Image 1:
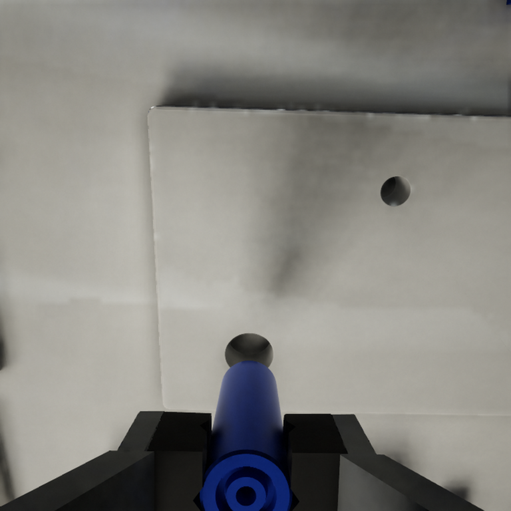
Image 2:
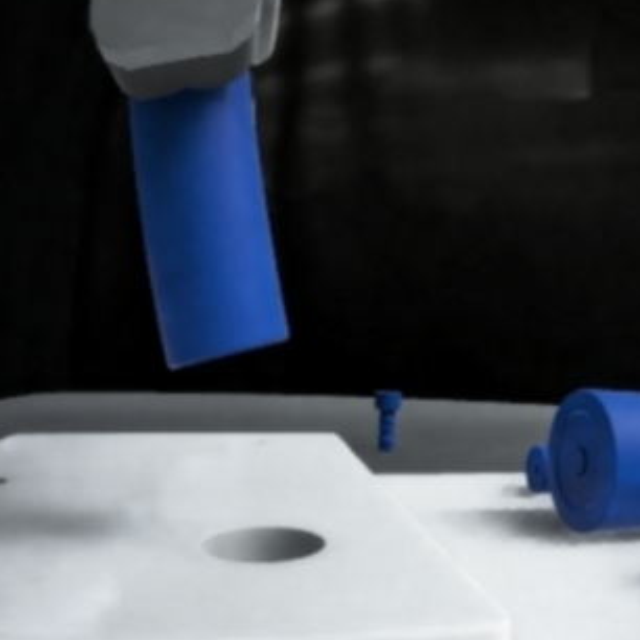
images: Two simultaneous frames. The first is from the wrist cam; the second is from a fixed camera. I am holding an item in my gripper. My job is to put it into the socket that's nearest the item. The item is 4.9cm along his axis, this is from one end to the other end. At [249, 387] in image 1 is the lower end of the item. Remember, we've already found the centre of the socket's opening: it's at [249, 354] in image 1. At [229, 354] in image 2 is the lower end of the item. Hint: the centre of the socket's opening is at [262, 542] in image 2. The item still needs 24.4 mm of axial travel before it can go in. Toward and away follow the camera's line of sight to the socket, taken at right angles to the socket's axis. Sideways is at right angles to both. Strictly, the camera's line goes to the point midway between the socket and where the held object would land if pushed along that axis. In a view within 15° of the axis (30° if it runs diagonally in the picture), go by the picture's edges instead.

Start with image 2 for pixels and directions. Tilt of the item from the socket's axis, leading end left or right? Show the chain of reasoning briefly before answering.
Leading end at [229, 354]
30 mm back along its center line: [192, 128]
If it were straight, that would be at [251, 124]
The difference has a component of 57.8 px left
At about 7.51 px/mm, that's 57.8 / 7.51 = 7.7 mm
Its tail end leans asin(7.7 / 30) = 15° that way, so its leading end points right
Answer: right
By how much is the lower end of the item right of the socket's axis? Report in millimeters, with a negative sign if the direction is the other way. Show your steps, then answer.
Leading end at [229, 354], socket at [262, 542]
Gap along the axis ≈ 24.4 mm
Pushed straight in, it lands at [229, 543]
Its miss has a component of 33.1 px left
Scale that way ≈ 7.34 px/mm
Offset = 33.1 / 7.34 = 4.5 mm
Answer: -4.5
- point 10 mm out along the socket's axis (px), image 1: [249, 371]
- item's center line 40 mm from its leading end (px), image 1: [246, 465]
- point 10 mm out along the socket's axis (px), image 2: [261, 467]
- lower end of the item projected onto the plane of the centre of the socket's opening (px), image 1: [249, 343]
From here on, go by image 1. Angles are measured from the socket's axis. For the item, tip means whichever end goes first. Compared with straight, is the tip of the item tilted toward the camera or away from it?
The tip is tilted 15° away from the camera.
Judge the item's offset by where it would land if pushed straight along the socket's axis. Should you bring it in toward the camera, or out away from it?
Out away from it
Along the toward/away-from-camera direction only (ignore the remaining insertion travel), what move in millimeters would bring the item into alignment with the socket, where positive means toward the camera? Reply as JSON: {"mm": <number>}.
{"mm": -4.5}
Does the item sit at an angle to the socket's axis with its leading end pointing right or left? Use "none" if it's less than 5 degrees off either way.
none
